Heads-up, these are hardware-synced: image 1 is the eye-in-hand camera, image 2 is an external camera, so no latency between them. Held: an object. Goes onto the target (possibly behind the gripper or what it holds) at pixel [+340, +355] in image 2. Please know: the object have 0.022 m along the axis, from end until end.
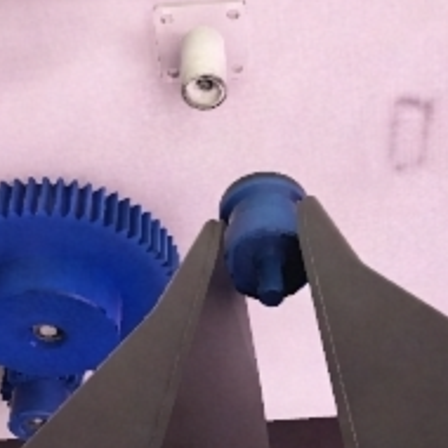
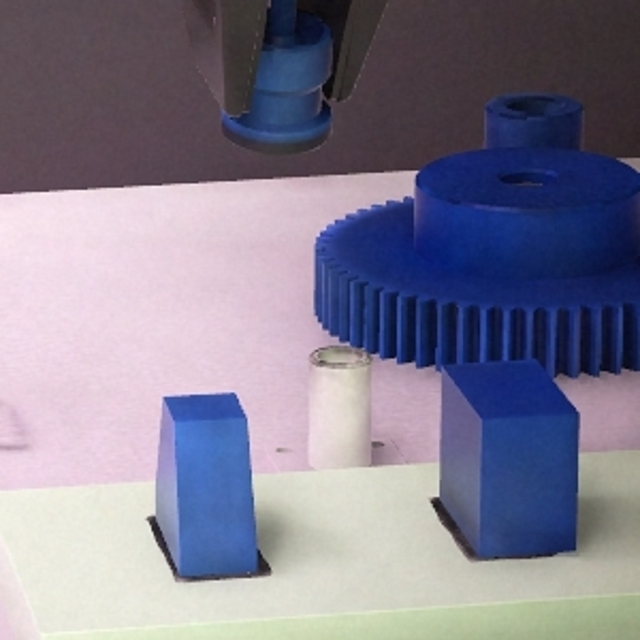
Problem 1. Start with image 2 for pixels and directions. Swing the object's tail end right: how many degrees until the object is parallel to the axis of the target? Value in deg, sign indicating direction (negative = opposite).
-3

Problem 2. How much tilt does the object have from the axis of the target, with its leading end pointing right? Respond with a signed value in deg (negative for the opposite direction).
-3

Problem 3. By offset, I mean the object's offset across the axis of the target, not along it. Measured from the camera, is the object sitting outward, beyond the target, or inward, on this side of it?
Inward

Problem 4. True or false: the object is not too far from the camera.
True

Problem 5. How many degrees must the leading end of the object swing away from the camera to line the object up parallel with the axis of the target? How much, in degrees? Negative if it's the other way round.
-11

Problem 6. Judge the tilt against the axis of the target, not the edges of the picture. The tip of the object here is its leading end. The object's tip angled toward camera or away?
away

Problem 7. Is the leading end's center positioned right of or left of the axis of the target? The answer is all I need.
Left

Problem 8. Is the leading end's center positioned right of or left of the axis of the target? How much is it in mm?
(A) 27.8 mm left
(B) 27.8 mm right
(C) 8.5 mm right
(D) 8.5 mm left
D
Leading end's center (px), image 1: (264, 208)
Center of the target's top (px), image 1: (204, 93)
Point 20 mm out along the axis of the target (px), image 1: (206, 167)
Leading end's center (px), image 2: (276, 132)
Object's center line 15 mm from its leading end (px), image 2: (282, 26)
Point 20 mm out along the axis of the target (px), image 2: (341, 209)
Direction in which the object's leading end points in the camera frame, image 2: [-0.02, 0.87, 0.50]
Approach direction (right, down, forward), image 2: [0.02, 0.95, 0.32]
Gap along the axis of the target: 31.1 mm
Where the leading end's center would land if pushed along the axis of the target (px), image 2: (275, 360)
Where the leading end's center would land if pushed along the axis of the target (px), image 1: (252, 86)
